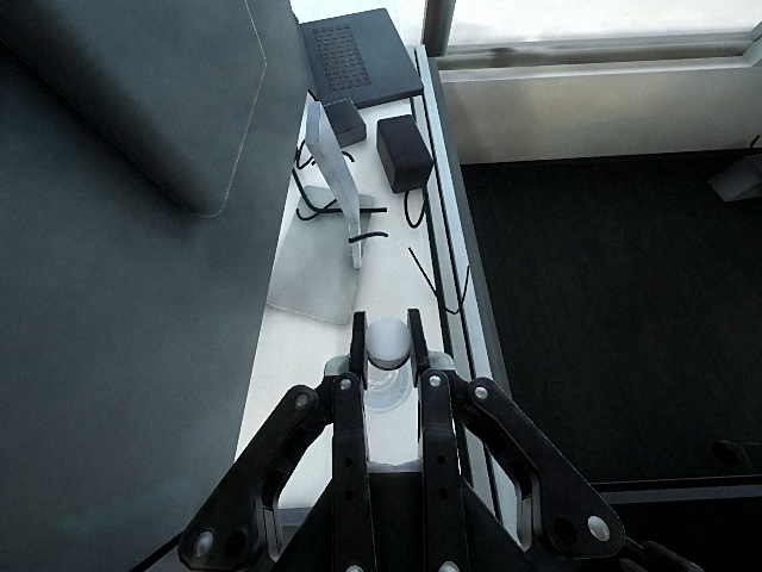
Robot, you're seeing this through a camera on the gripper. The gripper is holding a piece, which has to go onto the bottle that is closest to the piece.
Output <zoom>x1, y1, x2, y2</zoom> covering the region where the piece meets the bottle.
<zoom>310, 300, 430, 420</zoom>
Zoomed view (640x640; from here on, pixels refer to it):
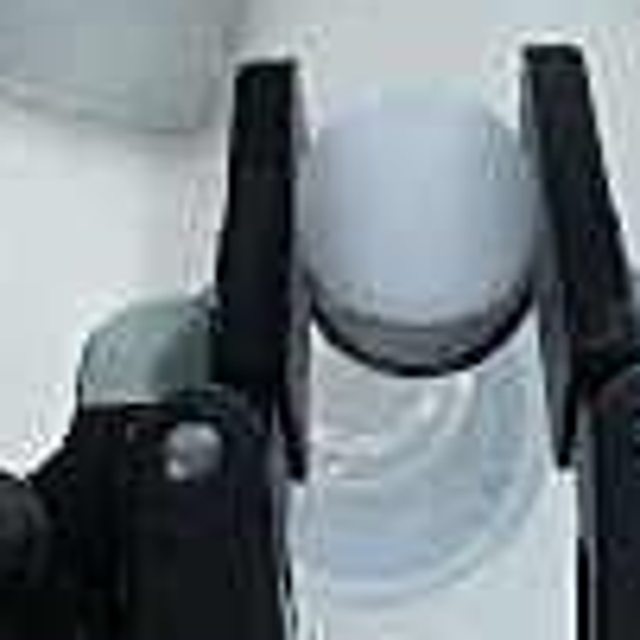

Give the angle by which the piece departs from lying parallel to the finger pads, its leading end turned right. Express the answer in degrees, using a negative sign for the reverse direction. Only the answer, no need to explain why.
0

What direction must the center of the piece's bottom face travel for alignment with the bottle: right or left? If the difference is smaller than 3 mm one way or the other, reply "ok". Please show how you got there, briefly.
Leading end at (417, 252), bottle at (359, 360)
Gap along the axis ≈ 23.6 mm
Pushed straight on, it lands at (413, 281)
Its miss has a component of 54.1 px right
Scale that way ≈ 7.99 px/mm
Offset = 54.1 / 7.99 = 6.8 mm
Answer: Left

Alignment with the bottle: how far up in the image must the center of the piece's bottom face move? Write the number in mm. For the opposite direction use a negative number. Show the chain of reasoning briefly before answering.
Leading end at (417, 252), bottle at (359, 360)
Gap along the axis ≈ 23.6 mm
Pushed straight on, it lands at (413, 281)
Its miss has a component of 78.5 px up in the image
Scale that way ≈ 8.34 px/mm
Offset = 78.5 / 8.34 = 9.4 mm
Answer: -9.4
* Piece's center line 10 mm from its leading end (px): (416, 221)
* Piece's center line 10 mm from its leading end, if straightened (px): (419, 236)
